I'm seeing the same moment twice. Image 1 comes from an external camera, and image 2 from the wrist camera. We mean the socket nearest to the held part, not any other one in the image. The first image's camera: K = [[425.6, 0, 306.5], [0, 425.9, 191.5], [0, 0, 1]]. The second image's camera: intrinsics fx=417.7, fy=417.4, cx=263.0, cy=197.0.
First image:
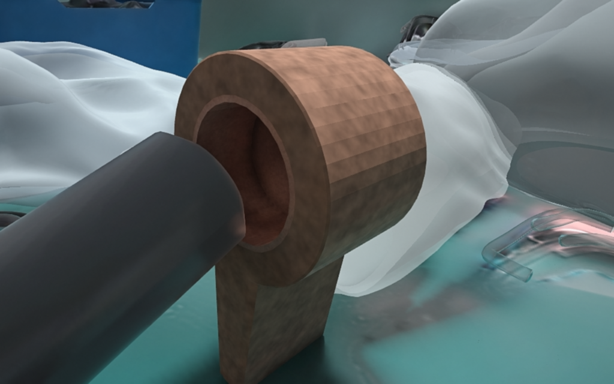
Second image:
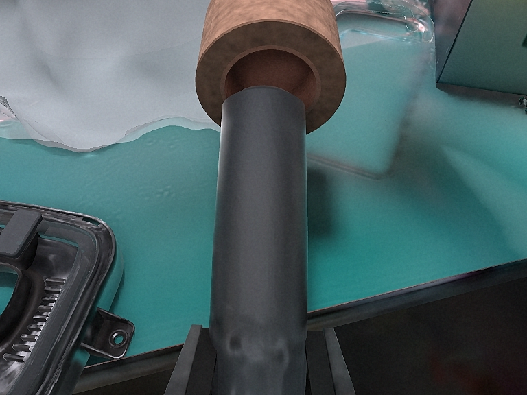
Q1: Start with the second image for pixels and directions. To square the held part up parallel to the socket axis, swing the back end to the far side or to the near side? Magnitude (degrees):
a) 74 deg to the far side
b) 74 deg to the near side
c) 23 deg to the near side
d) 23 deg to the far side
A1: c
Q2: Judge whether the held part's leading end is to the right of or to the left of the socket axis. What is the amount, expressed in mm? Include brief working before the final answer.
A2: Leading end at [264, 99], socket at [270, 90]
Gap along the axis ≈ 7.2 mm
Pushed straight in, it lands at [264, 89]
Its miss has a component of 6.1 px left
Scale that way ≈ 2.12 px/mm
Offset = 6.1 / 2.12 = 2.9 mm
=> 2.9 mm left
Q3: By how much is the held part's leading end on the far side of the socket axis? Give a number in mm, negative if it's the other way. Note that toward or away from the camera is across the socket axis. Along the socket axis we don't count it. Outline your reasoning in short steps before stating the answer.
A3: The second image: leading end at [264, 99], socket at [270, 90]
The first image: leading end at [211, 178], socket at [237, 176]
Let g be the gap along the axis, d the offset away from the second image's camera, and s the offset to the right in the second image
s ≈ -2.9 mm
In the second image it looks 4.1 mm out along the axis: 0.62 g + 0.78 d + 0.01 s = 4.1
In the first image it looks -1.6 mm across the axis (down is positive): 0.91 d + 0.42 s = -1.6
Solving: g = 7.2 mm, d = -0.4 mm
=> -0.4
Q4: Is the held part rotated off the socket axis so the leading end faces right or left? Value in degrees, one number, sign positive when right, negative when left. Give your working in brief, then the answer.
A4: Leading end at [264, 99]
50 mm back along its center line: [261, 205]
If it were straight, that would be at [263, 183]
The difference has a component of 2.5 px left
At about 2.44 px/mm, that's 2.5 / 2.44 = 1.0 mm
Its back end leans asin(1.0 / 50) = 1° that way, so its leading end points right
=> 1
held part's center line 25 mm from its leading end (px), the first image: [139, 234]
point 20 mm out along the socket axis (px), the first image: [177, 194]
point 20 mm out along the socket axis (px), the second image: [270, 119]
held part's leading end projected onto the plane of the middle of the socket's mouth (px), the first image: [231, 172]
